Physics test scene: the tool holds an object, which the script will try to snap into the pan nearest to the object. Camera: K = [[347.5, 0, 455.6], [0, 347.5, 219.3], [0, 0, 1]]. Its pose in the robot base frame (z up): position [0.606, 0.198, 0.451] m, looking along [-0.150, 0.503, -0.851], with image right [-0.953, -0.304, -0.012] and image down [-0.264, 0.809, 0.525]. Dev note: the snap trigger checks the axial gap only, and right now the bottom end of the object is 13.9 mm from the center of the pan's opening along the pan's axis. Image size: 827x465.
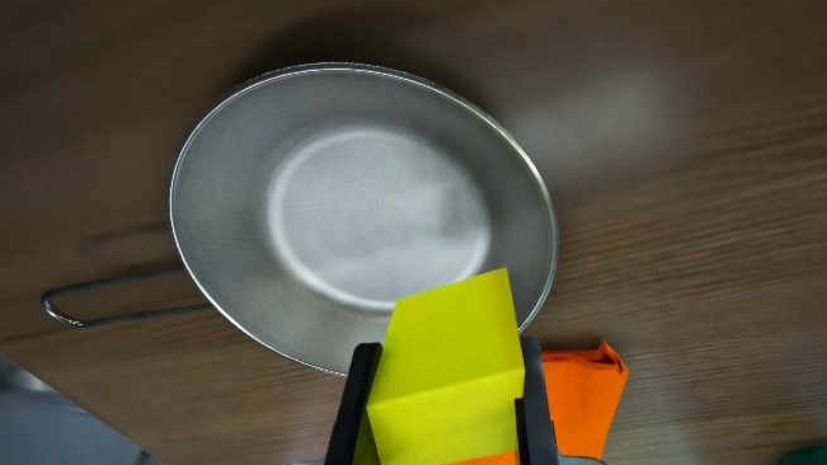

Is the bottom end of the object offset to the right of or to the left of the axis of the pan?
right
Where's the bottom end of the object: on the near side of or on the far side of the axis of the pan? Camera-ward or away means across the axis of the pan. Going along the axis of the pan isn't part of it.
far side
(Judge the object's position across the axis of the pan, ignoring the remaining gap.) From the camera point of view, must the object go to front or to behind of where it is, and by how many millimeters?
To front, 4.6 mm
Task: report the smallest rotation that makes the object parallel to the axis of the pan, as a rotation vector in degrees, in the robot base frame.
[-6, -3, 0]
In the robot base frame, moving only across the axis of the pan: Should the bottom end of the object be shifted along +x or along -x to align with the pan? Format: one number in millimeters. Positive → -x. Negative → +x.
-31.6
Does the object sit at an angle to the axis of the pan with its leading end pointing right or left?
right
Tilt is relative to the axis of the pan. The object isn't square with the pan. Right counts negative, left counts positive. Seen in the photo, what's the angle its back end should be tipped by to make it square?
-3°
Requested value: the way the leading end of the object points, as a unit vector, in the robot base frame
[-0.06, 0.10, -0.99]
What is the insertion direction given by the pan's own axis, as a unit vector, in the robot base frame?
[0.00, 0.00, -1.00]
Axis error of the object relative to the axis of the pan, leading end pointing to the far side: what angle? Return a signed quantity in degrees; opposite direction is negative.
6
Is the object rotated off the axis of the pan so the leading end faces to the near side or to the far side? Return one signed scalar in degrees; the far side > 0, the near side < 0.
6
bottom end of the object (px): (451, 316)
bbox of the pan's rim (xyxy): [178, 73, 550, 375]
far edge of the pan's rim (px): (359, 374)
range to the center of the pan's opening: 13.1 cm
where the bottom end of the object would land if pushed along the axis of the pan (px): (452, 288)
